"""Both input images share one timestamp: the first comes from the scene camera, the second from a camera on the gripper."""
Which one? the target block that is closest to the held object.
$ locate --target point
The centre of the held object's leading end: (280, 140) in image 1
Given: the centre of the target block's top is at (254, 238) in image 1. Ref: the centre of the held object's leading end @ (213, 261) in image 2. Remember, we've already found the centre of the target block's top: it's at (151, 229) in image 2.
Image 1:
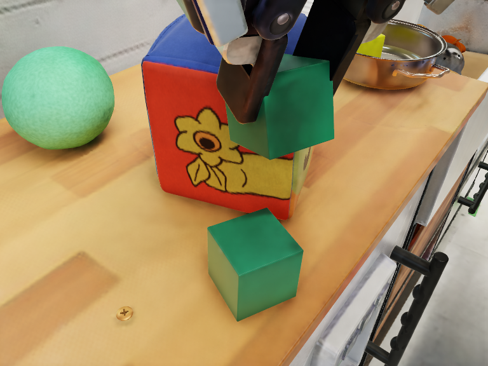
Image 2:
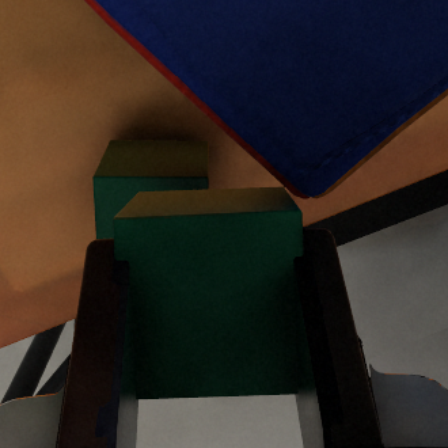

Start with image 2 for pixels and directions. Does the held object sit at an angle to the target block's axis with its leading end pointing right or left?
right

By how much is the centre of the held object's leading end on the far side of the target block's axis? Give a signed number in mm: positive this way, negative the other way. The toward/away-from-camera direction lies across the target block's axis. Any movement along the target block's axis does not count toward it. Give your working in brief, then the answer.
Image 2: leading end at (213, 261), target block at (151, 229)
Image 1: leading end at (280, 140), target block at (254, 238)
Let g be the gap along the axis, d the offset away from image 2's camera, and s the offset to the right in image 2
s ≈ 14.7 mm
In image 2 it looks 4.0 mm out along the axis: 0.46 g + 0.89 d - 0.09 s = 4.0
In image 1 it looks 38.3 mm out along the axis: 0.71 g - 0.63 d + 0.31 s = 38.3
Solving: g = 36.2 mm, d = -12.7 mm
Answer: -12.7

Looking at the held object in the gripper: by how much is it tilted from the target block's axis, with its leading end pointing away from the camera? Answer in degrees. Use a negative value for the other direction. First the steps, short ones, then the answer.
If it were straight, the held object would be seen about 29° from end-on
It's seen about 14° from end-on
Its rear end leans 29 - 14 = 15° closer to the camera, so its leading end points farther from the camera
Answer: 15

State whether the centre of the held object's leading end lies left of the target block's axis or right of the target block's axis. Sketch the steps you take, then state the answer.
Leading end at (213, 261), target block at (151, 229)
Gap along the axis ≈ 36.3 mm
Pushed straight on, it lands at (213, 189)
Its miss has a component of 57.3 px right
Scale that way ≈ 3.91 px/mm
Offset = 57.3 / 3.91 = 14.7 mm
Answer: right

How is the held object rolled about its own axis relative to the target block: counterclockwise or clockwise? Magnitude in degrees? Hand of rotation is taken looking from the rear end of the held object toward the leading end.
counterclockwise, 3 degrees

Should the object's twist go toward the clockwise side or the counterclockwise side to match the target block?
clockwise
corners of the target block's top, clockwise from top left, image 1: (206, 226), (267, 206), (304, 250), (238, 276)
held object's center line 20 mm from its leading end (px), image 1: (276, 88)
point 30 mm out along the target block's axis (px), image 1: (258, 179)
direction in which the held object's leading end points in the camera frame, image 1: [0.11, 0.90, 0.42]
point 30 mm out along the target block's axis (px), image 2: (139, 292)
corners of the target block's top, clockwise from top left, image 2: (91, 176), (209, 176), (208, 279), (97, 279)
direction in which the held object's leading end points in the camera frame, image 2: [0.00, -0.07, 1.00]
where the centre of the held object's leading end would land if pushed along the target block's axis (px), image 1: (273, 210)

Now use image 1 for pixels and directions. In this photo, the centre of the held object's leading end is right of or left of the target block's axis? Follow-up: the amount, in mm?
right, 7.0 mm

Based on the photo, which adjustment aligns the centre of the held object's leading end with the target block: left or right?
left
